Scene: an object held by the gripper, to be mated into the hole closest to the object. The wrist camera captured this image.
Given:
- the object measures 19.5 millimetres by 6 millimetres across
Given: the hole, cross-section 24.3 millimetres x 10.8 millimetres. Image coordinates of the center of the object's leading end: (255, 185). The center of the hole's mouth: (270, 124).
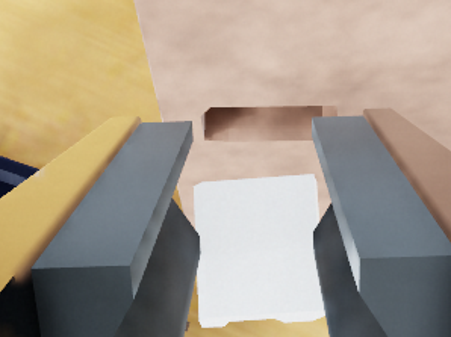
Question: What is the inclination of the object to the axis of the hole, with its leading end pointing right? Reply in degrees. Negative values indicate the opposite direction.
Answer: -3

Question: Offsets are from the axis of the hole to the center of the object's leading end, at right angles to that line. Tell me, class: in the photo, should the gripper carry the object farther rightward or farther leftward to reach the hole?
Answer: It should carry it farther rightward.

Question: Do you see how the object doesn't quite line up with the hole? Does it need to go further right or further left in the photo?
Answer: It needs to go further right.

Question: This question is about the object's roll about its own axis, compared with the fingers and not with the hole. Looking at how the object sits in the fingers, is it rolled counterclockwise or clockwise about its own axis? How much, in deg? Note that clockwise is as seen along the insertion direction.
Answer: 2° counterclockwise

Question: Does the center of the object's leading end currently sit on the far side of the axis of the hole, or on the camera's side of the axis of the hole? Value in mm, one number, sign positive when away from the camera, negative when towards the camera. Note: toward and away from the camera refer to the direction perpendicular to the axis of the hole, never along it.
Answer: -10.6

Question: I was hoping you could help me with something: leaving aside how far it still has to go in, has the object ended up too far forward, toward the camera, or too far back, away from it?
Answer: forward

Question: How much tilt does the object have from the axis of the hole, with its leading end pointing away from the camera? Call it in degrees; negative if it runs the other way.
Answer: -7

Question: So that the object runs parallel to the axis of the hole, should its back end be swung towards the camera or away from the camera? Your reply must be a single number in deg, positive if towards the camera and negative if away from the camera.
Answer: +7

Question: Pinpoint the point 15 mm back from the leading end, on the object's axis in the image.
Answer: (260, 275)

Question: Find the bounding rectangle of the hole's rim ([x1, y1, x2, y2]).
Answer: [201, 105, 338, 141]

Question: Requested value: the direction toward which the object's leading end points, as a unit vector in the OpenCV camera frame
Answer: [-0.06, -0.98, 0.20]

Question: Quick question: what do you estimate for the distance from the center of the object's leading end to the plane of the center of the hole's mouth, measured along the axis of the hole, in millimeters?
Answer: 18.4

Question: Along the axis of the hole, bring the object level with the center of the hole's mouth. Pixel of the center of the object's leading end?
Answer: (255, 88)
